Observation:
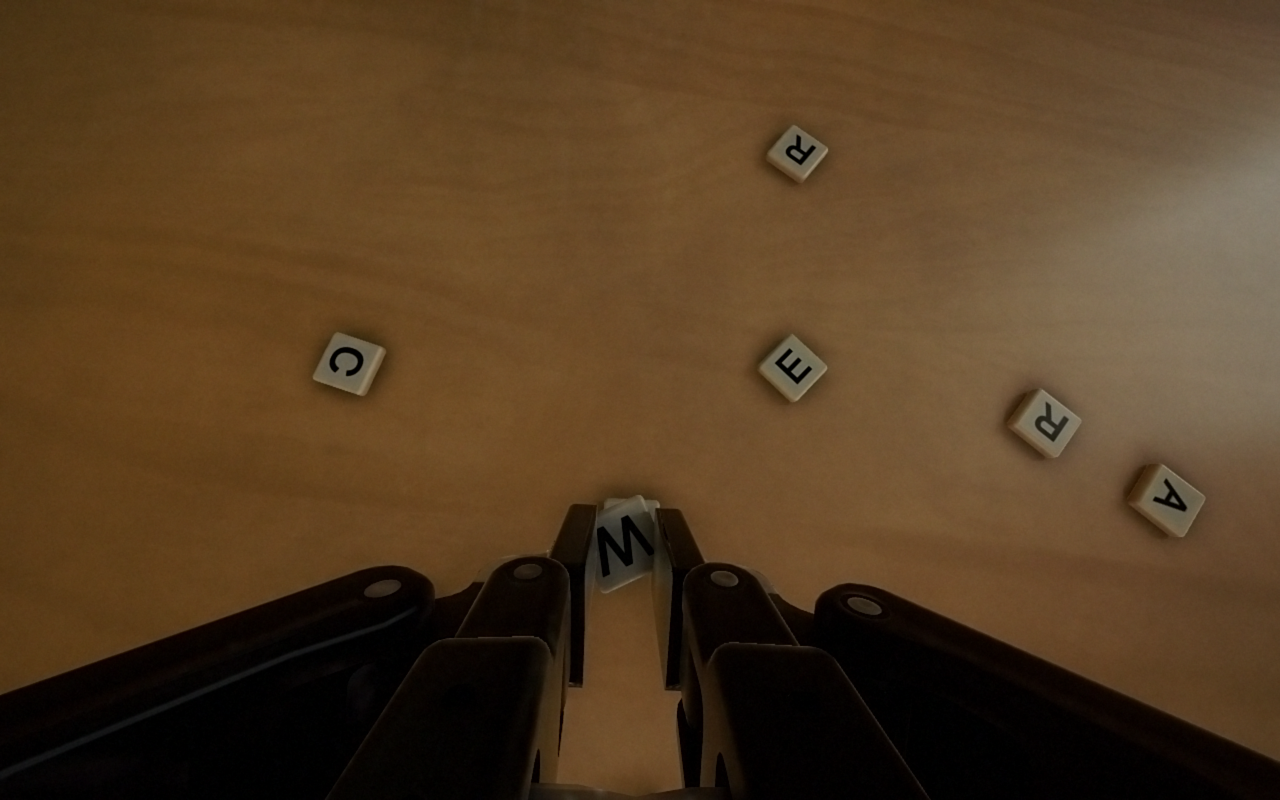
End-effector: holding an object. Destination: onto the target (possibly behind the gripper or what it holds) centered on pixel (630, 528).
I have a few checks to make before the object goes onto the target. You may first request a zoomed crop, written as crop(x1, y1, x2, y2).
crop(540, 460, 700, 620)
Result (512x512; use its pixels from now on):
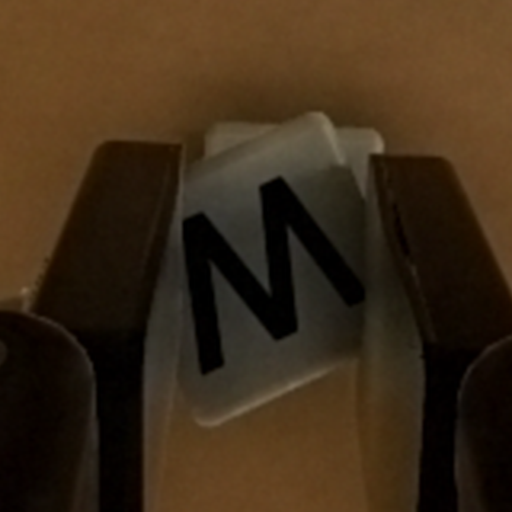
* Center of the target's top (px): (290, 218)
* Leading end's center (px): (262, 261)
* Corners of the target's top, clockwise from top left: (205, 121), (384, 129), (378, 318), (194, 310)
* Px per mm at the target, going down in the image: 10.0
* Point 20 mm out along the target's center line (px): (292, 240)
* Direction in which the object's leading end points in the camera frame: [-0.05, 0.21, 0.98]
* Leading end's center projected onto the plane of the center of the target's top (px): (267, 222)

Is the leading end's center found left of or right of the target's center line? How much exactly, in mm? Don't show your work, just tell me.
2.5 mm left

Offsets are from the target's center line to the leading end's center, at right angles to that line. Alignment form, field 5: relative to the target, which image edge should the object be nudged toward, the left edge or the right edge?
Right edge

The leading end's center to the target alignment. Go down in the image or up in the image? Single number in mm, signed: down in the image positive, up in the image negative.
-0.4

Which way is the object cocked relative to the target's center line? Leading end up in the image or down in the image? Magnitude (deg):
1 deg down

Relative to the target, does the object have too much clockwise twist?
No.

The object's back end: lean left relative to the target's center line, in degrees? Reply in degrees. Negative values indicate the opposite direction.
-1
